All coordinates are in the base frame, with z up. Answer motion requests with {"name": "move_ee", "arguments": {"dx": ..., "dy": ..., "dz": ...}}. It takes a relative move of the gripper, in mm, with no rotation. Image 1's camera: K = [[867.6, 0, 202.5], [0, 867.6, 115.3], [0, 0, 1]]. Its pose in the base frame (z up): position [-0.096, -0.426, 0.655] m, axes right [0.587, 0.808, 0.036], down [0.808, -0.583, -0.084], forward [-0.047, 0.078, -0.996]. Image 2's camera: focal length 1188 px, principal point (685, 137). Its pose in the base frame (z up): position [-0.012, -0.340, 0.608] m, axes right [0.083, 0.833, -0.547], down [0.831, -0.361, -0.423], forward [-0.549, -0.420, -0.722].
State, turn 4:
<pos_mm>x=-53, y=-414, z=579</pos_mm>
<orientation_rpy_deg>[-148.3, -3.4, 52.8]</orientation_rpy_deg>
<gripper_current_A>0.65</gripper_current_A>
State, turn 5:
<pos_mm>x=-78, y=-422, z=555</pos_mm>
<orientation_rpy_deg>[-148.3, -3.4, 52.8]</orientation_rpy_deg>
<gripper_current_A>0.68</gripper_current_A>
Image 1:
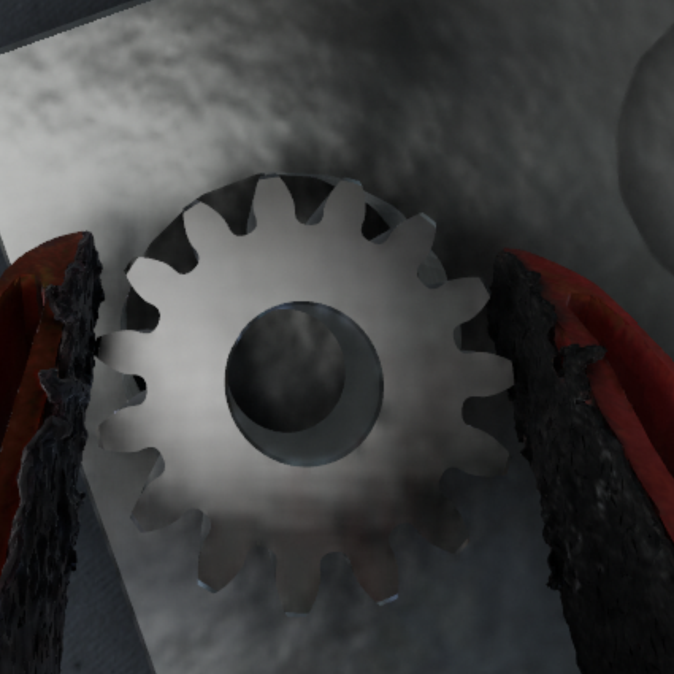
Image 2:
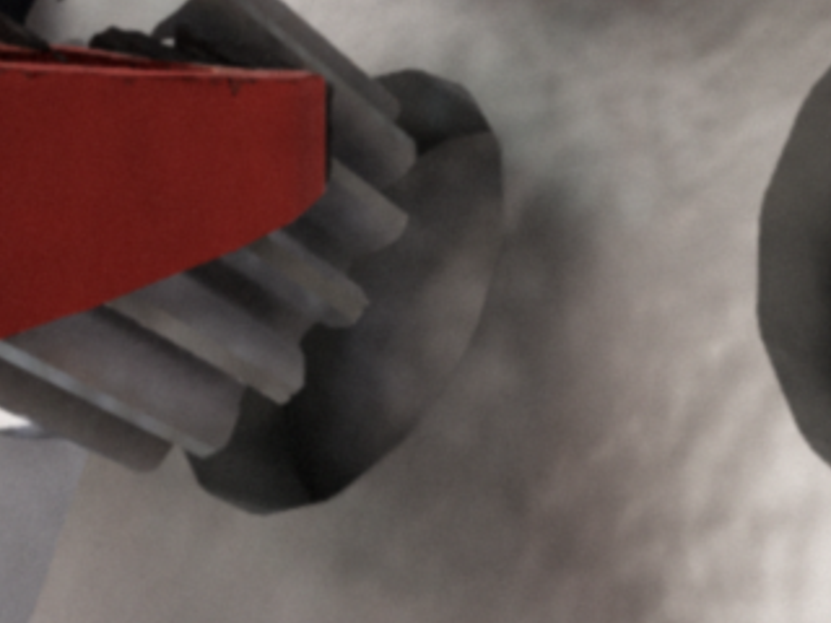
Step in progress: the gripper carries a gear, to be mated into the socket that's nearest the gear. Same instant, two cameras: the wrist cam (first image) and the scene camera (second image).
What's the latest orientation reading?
[-148.3, -3.4, 52.8]
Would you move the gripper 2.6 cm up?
{"name": "move_ee", "arguments": {"dx": 0, "dy": 0, "dz": 26}}
